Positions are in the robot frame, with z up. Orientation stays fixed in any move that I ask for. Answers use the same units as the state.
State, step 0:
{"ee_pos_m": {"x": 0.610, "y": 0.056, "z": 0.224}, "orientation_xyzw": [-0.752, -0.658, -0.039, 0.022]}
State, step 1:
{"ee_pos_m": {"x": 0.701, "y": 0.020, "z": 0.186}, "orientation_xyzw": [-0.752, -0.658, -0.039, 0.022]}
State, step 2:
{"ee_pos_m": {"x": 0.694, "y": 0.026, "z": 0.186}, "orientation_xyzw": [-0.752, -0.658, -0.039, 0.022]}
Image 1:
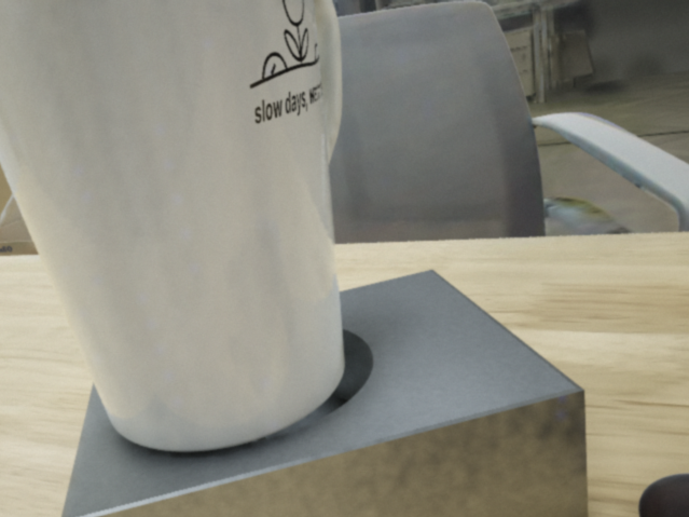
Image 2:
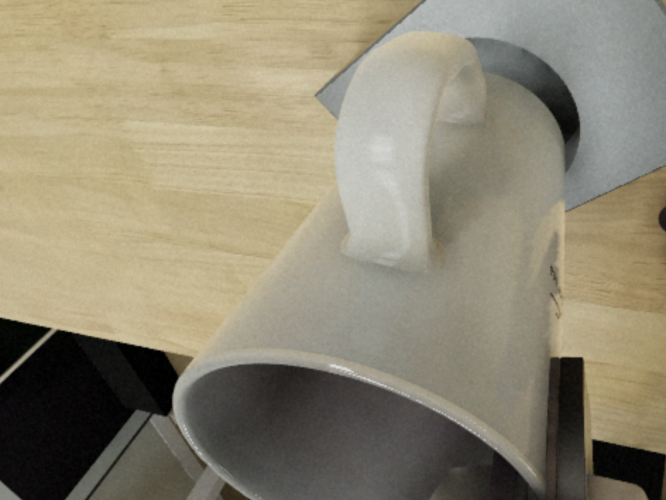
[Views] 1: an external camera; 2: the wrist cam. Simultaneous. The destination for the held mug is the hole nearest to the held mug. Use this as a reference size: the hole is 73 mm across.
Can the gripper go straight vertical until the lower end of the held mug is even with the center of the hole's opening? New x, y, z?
{"x": 0.694, "y": 0.026, "z": 0.185}
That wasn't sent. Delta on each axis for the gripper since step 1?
{"x": -0.007, "y": 0.006, "z": 0.000}
